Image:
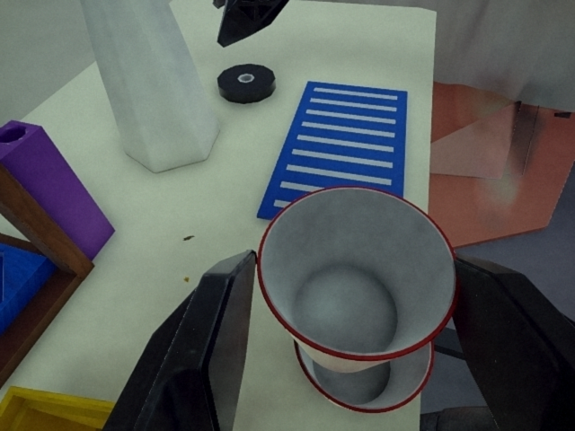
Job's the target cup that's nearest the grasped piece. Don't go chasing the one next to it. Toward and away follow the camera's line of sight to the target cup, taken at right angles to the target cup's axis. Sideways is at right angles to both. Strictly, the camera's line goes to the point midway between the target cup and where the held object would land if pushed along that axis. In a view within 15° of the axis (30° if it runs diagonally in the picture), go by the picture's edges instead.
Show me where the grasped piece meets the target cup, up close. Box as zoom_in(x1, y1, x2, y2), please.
zoom_in(160, 151, 440, 431)
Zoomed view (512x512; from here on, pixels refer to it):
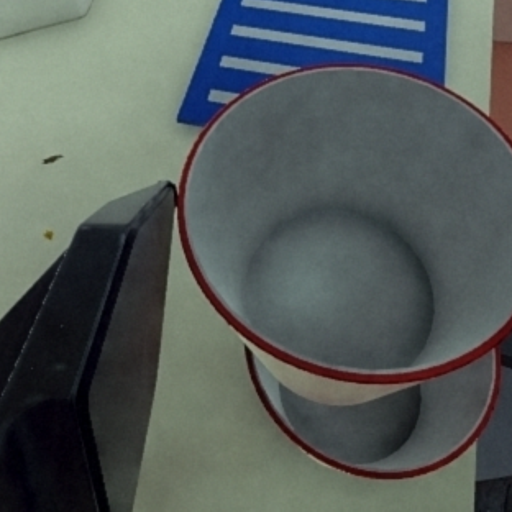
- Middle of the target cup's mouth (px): (369, 335)
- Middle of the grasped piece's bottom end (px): (332, 317)
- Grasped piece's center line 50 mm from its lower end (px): (356, 194)
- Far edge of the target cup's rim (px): (400, 237)
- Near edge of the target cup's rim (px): (331, 456)
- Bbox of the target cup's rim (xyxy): [252, 230, 490, 469]
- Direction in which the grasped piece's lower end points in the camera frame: [0.06, 0.62, 0.78]
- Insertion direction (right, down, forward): [0.02, 0.63, 0.78]
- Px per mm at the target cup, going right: 4.9
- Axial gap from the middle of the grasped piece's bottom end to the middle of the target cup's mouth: 3 mm
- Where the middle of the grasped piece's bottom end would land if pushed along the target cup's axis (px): (331, 323)
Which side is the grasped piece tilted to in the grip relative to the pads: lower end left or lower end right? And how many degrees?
0°
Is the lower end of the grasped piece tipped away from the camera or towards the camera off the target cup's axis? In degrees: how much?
Away, 1°
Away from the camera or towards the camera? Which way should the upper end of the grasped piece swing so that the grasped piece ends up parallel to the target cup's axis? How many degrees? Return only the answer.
Away, 1°
